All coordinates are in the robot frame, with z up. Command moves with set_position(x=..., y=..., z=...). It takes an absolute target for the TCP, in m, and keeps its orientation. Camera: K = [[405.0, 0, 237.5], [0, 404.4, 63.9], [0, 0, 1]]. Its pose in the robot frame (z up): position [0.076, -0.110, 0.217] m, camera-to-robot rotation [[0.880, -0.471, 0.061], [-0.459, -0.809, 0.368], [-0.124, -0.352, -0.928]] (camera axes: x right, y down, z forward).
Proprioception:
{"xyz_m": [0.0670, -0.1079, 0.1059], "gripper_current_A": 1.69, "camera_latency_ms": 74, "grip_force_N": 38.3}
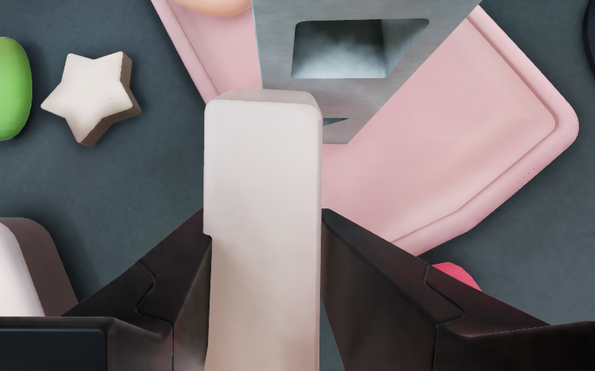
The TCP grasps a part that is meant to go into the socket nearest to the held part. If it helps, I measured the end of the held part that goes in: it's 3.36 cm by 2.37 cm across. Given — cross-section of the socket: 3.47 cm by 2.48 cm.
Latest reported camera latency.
74 ms
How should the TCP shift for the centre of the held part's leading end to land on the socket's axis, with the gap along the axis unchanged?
set_position(x=0.0830, y=-0.1170, z=0.1100)
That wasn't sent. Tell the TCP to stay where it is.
set_position(x=0.0670, y=-0.1079, z=0.1059)
